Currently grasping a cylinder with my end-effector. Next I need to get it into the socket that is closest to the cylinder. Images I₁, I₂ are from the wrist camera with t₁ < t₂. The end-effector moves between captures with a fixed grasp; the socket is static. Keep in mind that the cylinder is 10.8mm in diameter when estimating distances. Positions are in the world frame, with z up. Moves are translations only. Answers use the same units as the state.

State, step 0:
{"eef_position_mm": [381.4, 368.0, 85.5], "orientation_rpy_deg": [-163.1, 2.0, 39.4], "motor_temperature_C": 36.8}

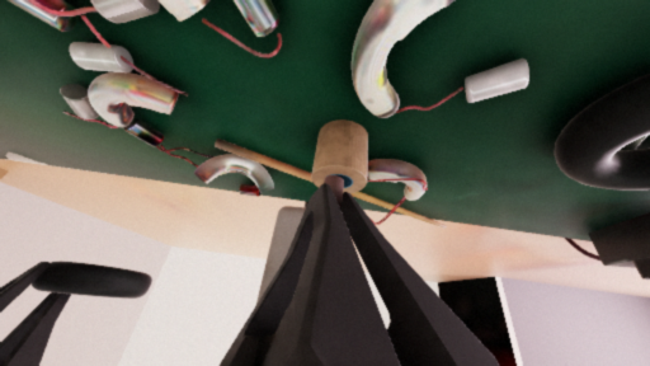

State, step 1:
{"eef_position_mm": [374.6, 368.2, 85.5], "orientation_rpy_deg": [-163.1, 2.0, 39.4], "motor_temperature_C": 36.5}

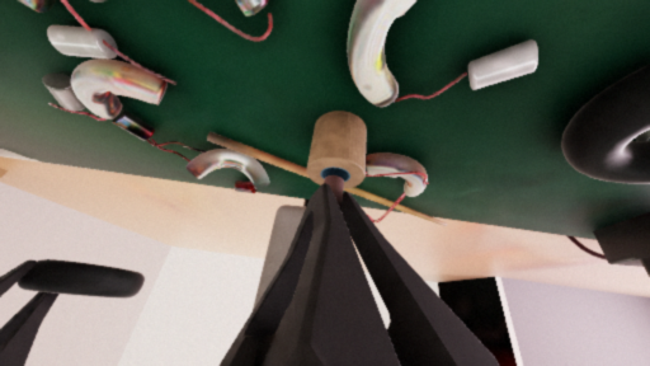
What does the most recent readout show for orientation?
[-163.1, 2.0, 39.4]
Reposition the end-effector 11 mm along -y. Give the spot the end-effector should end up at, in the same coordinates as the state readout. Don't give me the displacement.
[374.6, 357.2, 85.5]
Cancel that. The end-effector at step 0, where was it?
[381.4, 368.0, 85.5]
